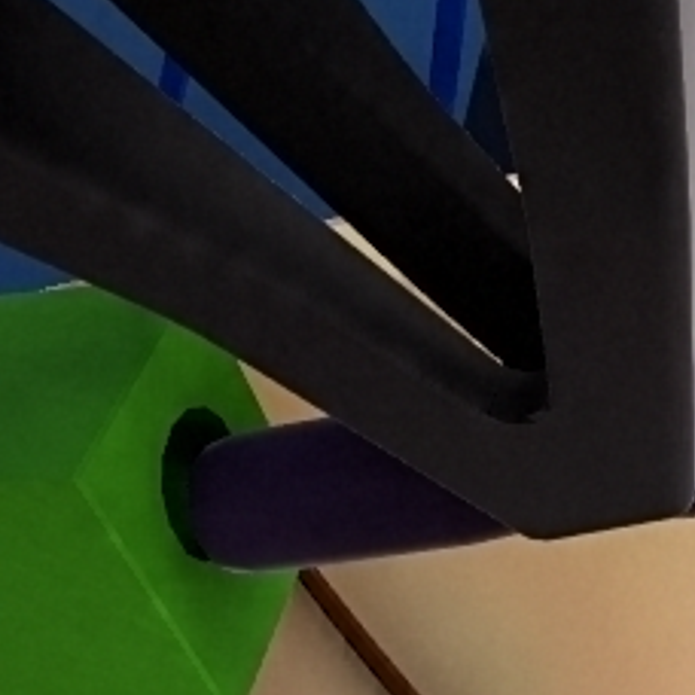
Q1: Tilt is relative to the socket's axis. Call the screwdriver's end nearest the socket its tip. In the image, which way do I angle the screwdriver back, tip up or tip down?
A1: Tip up
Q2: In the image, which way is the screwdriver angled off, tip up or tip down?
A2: Tip down
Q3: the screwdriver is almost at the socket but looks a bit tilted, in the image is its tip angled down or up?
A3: its tip is angled down.
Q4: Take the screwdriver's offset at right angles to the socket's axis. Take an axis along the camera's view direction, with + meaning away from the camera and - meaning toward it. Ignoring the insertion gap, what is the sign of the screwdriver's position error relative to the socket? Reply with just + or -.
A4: -
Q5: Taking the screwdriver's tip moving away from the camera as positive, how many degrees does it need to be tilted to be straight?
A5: -3°
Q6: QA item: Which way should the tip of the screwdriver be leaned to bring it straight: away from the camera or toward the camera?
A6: The tip should be leaned 3° toward the camera.
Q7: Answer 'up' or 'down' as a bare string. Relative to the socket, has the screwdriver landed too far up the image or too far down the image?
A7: down
